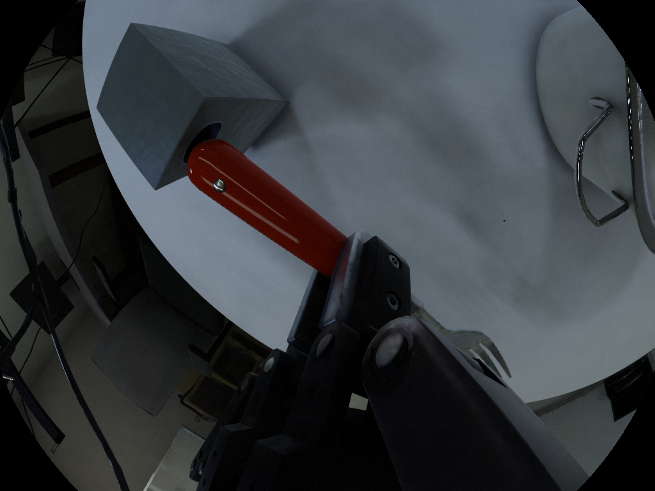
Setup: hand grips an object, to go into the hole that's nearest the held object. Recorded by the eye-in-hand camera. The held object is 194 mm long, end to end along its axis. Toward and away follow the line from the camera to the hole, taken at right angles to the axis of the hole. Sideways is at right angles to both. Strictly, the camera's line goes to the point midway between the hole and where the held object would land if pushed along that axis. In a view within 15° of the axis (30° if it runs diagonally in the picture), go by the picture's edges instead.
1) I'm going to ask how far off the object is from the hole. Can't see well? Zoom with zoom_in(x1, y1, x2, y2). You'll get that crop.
zoom_in(140, 110, 350, 320)
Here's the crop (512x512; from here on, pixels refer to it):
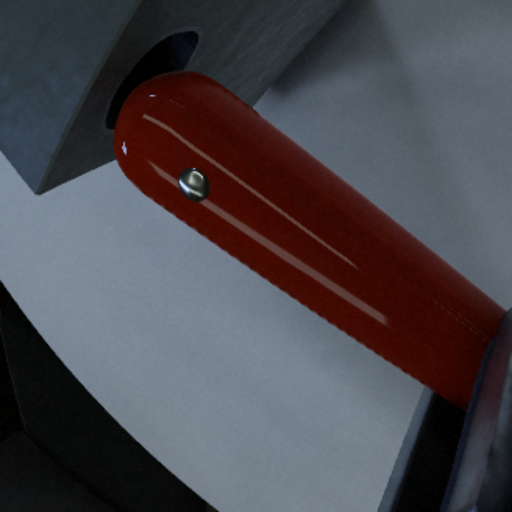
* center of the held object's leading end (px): x=130, y=103
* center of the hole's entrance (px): x=150, y=81
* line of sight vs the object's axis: 66°
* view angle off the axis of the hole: 67°
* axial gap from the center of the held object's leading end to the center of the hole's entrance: 3.1 mm
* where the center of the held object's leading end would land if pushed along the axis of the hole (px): x=117, y=88

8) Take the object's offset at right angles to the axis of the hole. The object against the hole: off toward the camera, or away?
toward the camera

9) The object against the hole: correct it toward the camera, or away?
away

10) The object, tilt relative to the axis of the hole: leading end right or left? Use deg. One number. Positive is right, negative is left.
-11

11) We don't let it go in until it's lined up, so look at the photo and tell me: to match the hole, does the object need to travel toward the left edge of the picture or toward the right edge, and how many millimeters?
Toward the right edge, 4.2 mm
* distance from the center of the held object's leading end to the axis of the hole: 7.7 mm
